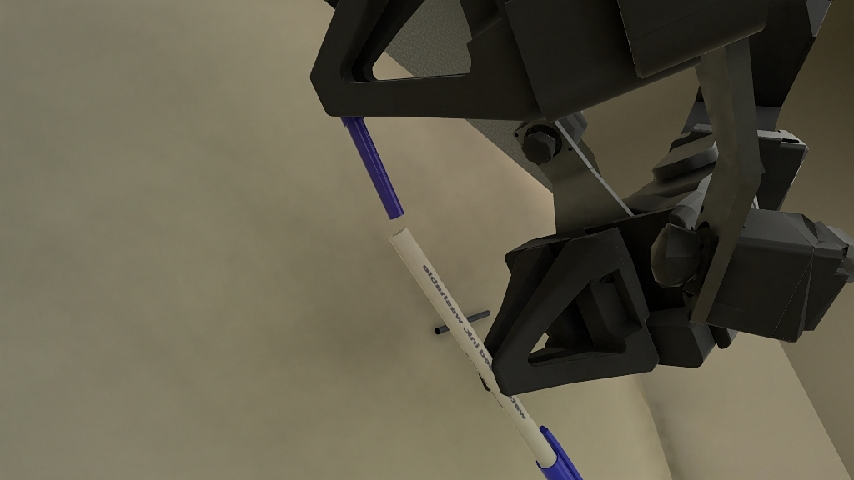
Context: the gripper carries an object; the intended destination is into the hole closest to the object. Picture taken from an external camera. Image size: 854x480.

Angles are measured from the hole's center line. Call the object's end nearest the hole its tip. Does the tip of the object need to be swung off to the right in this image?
Yes.

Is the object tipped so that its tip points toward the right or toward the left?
Its tip points toward the left.

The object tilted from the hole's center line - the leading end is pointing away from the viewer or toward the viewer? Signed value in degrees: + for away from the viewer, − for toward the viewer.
6.1

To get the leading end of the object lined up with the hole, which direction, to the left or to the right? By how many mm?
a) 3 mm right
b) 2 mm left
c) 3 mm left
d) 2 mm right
c

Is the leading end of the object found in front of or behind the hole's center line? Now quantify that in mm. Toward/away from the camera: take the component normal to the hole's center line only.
Unclear from this view: somewhere between 13 mm in front and 4 mm behind. A closer look or another angle would help.

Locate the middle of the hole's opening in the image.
(397, 233)

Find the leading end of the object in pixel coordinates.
(397, 216)

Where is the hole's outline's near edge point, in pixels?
(398, 233)

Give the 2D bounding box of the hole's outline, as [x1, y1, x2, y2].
[390, 228, 405, 237]

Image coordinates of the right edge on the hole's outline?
(405, 228)

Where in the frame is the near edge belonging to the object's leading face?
(397, 217)

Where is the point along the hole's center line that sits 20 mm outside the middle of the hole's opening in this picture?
(368, 188)

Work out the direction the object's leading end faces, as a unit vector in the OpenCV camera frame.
[0.39, 0.89, 0.25]

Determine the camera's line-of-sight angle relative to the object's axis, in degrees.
80.7

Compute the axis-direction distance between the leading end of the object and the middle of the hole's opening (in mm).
6

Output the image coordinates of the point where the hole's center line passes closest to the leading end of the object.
(389, 220)

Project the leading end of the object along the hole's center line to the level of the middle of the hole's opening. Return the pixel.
(405, 228)
